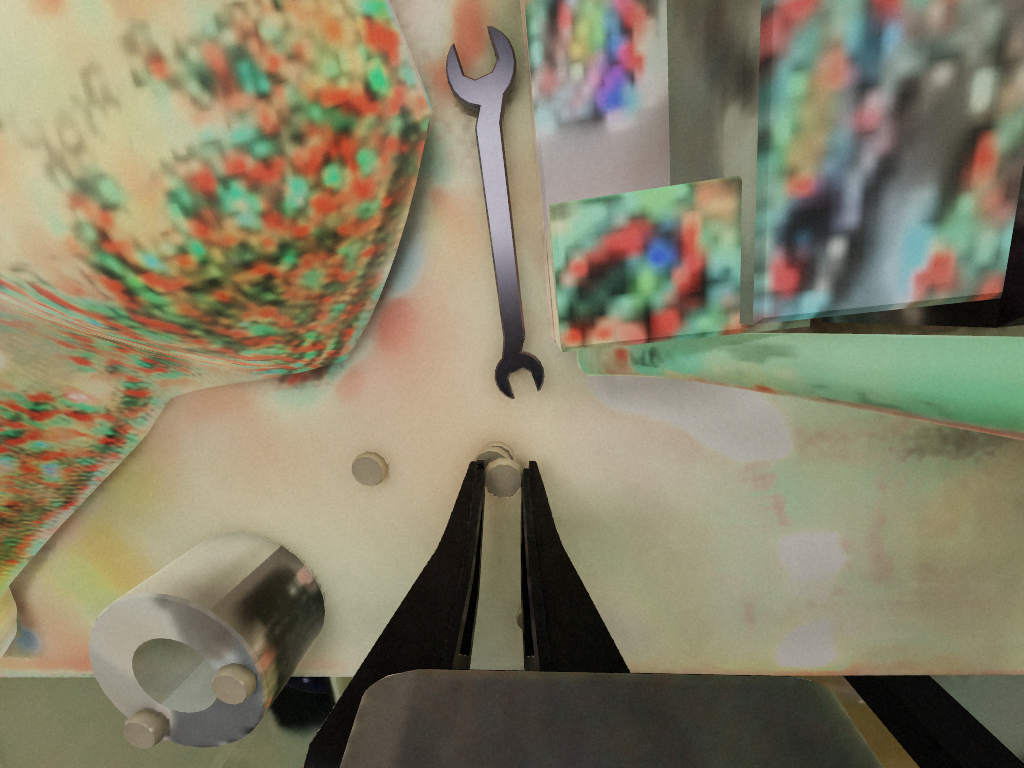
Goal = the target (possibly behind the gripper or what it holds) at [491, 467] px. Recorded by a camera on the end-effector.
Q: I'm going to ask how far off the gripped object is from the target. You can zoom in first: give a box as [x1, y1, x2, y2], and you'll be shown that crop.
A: [460, 420, 560, 520]
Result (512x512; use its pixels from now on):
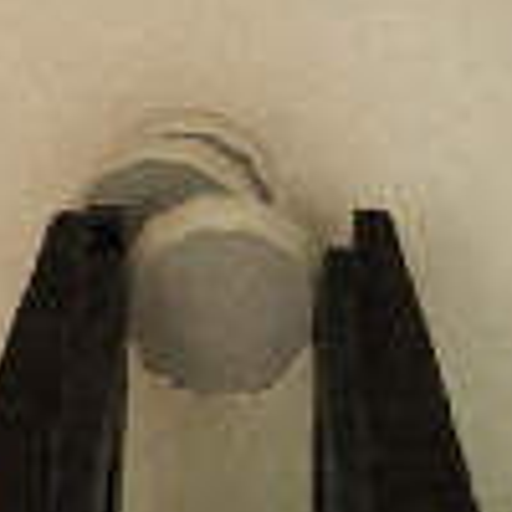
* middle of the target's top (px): x=161, y=243
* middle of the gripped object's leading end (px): x=222, y=284
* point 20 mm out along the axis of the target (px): x=119, y=373
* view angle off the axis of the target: 27°
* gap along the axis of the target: 3 mm
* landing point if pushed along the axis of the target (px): x=226, y=266
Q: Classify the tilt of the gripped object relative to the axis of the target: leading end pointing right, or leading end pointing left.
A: left
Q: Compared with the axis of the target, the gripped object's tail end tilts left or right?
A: right
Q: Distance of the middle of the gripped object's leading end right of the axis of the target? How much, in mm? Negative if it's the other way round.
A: +6
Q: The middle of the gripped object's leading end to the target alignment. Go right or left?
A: left
